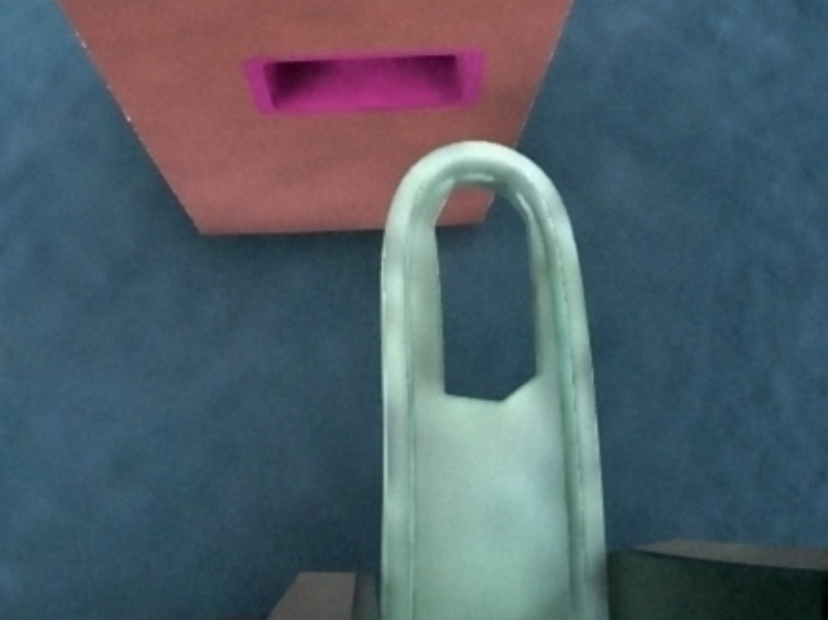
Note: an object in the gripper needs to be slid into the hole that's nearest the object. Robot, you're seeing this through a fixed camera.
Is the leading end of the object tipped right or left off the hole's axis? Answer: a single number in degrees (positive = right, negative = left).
1.1

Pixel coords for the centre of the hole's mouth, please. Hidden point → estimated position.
(366, 84)

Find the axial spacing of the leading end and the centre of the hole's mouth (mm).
11.2 mm

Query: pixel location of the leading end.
(468, 153)

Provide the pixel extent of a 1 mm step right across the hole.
7.9

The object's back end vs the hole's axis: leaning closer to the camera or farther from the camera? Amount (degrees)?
Closer, 1.8°

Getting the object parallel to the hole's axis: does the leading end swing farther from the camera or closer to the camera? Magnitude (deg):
Closer, 1.8°

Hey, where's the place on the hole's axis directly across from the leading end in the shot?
(371, 165)

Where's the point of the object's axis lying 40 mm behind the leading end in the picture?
(493, 507)

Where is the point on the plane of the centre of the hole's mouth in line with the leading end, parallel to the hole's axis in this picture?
(457, 72)

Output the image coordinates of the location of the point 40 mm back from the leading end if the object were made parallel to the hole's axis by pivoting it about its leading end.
(500, 506)

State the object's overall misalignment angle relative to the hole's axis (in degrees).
2.2°
